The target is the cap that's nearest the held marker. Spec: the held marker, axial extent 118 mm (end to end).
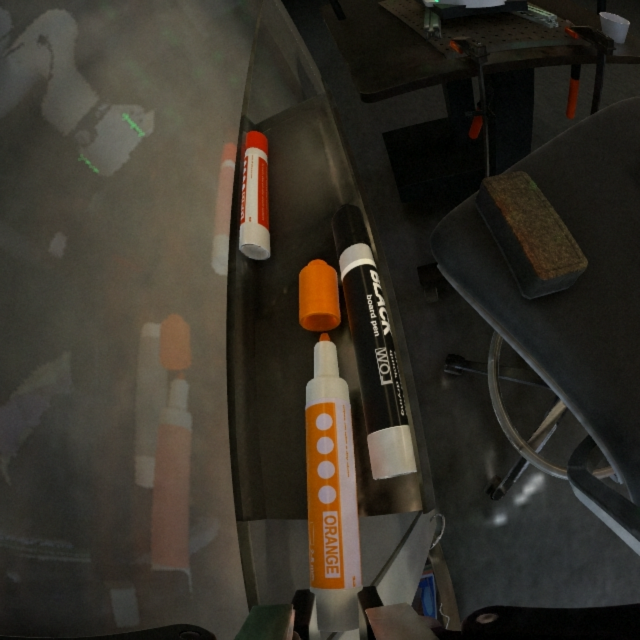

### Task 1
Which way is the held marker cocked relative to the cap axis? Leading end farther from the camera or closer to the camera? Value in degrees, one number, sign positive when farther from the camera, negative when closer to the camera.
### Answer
+10
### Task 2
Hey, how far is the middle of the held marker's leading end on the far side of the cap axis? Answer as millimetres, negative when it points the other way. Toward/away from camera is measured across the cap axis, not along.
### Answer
+4.9
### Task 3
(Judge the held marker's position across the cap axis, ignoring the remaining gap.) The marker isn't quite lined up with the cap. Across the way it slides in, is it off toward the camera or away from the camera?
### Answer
away
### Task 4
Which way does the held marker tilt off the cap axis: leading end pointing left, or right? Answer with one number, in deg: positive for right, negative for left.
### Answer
0
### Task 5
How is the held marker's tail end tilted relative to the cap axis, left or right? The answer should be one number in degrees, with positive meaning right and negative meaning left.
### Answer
0
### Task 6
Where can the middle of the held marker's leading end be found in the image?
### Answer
(324, 334)
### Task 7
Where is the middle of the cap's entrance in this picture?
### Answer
(319, 322)
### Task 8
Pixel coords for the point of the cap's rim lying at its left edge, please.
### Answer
(303, 322)
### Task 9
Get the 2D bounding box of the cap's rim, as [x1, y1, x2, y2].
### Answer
[304, 314, 336, 329]
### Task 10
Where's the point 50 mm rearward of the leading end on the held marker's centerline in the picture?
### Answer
(328, 445)
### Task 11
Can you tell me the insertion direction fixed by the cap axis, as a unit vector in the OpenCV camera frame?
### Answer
[-0.02, -0.88, 0.47]
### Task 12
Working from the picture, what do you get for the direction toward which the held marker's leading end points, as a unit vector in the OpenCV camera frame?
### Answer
[-0.02, -0.78, 0.62]
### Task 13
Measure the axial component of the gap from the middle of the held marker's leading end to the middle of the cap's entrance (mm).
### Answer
3.2 mm
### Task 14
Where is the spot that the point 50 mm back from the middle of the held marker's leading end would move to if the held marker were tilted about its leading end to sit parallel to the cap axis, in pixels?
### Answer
(328, 449)
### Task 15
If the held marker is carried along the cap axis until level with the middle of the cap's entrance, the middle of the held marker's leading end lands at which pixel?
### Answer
(324, 327)
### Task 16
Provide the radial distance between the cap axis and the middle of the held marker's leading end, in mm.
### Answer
5.3 mm
